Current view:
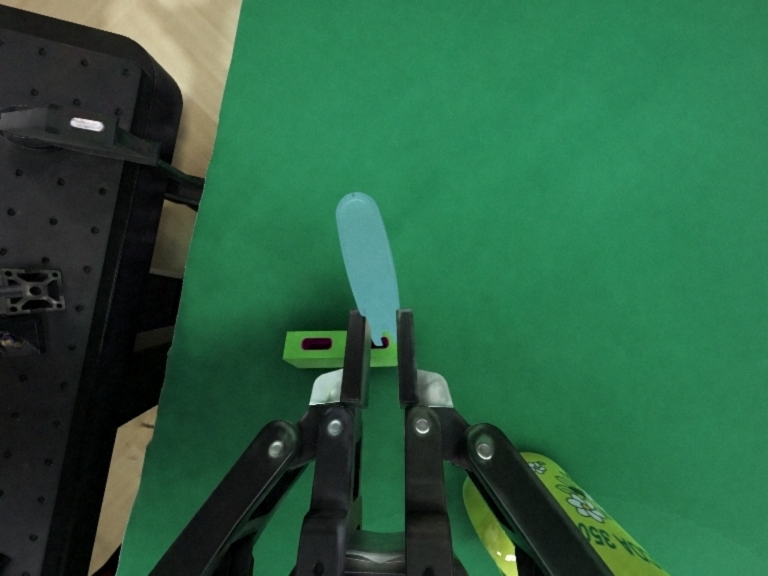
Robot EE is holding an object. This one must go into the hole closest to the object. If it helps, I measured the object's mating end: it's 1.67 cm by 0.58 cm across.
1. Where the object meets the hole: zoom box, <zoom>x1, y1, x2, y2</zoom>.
<zoom>330, 280, 430, 380</zoom>
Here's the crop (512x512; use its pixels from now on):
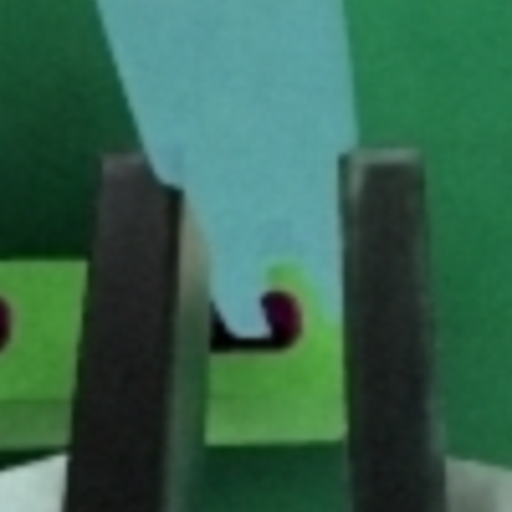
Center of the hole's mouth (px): (223, 321)
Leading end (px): (291, 305)
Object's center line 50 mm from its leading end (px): (257, 155)
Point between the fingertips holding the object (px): (269, 190)
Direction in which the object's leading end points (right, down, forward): [0.07, 0.44, 0.89]
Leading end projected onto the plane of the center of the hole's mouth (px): (289, 327)
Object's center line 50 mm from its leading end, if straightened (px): (309, 147)
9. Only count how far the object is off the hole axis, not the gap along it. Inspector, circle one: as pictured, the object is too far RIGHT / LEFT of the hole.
Right
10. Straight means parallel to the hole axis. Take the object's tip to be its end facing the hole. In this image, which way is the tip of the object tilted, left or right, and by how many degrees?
Right, 5 degrees
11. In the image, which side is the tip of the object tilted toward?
Right
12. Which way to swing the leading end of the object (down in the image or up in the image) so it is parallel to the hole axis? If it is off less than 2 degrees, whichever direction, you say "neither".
neither
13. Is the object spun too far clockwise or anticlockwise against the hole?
anticlockwise
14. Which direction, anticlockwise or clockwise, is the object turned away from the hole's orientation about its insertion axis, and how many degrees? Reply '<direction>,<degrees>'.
anticlockwise,11
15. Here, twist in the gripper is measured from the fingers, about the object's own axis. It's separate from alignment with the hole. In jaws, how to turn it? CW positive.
+12°
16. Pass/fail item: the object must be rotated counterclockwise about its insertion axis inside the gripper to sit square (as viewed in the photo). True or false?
False
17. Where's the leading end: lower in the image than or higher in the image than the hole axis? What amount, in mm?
Lower, 0.7 mm
